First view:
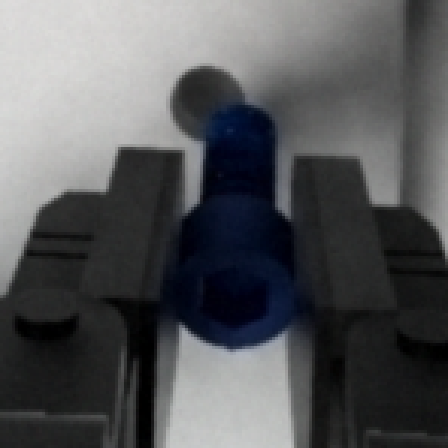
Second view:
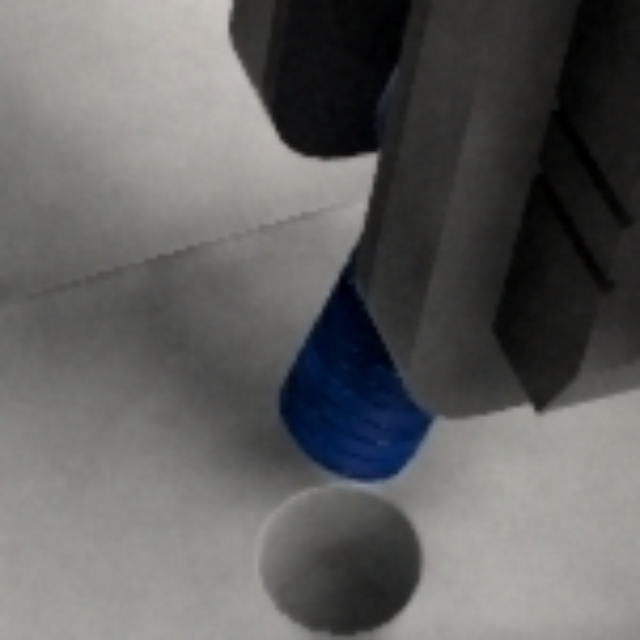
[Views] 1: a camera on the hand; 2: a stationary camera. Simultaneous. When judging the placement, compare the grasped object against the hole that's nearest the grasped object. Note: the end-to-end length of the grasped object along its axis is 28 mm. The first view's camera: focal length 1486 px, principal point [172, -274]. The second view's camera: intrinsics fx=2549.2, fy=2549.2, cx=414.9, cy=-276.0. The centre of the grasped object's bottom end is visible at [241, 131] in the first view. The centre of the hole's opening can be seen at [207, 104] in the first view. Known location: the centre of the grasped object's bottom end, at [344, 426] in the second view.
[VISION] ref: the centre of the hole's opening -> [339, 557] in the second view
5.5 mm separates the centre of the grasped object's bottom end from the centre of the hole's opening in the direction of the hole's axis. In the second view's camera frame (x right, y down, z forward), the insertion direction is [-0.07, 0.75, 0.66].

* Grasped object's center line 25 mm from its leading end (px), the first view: [234, 276]
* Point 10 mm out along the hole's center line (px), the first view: [200, 122]
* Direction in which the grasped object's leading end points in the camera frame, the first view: [0.07, -0.32, 0.94]
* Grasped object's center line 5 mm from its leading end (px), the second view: [378, 364]
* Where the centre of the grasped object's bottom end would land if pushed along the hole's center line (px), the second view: [339, 481]
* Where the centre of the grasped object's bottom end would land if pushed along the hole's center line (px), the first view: [244, 121]

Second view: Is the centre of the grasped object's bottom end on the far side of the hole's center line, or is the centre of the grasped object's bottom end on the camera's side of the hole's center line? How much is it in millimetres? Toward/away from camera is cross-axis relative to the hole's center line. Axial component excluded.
Far side, 4.7 mm

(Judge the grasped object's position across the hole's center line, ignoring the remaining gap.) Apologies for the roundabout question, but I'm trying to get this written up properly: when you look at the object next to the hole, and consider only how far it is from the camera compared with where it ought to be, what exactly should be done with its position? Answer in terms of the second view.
Move it closer to the camera

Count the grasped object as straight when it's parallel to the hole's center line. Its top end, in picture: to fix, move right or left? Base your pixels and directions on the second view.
left

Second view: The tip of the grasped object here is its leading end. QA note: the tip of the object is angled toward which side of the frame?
Left

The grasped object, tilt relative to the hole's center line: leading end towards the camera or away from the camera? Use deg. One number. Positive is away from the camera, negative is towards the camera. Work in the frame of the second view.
-12

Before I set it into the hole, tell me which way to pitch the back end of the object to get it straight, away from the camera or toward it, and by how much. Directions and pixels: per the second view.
Toward the camera by 12°

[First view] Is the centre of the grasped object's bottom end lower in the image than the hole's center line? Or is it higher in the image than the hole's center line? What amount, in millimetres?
Lower, 1.9 mm

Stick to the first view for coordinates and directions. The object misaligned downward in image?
Yes
